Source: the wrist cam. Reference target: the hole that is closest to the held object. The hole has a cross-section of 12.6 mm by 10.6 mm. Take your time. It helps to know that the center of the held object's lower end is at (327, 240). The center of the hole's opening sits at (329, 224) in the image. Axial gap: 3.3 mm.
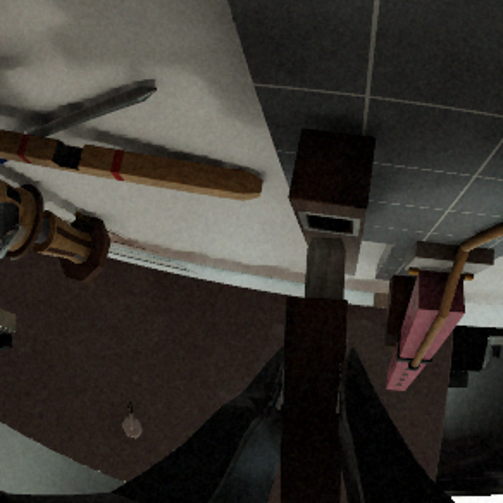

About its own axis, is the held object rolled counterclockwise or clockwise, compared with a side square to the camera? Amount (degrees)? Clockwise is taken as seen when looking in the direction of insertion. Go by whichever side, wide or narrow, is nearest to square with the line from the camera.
counterclockwise, 3°
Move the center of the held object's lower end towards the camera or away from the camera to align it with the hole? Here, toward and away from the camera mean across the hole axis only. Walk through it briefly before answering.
Leading end at (327, 240), hole at (329, 224)
Gap along the axis ≈ 3.3 mm
Pushed straight in, it lands at (329, 229)
Its miss has a component of 4.3 px away from the camera
Scale that way ≈ 0.92 px/mm
Offset = 4.3 / 0.92 = 4.7 mm
Answer: towards
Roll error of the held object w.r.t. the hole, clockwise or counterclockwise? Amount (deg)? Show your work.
Across its leading end, its midline runs from (312, 239) to (343, 241)
Matched to the hole, that would run from (312, 239) to (343, 241)
So it's rolled about 0°
Answer: 0°
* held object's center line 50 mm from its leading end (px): (320, 422)
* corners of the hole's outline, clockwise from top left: (306, 214), (351, 220), (350, 233), (310, 228)
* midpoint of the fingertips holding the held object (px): (318, 361)
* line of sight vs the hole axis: 75°
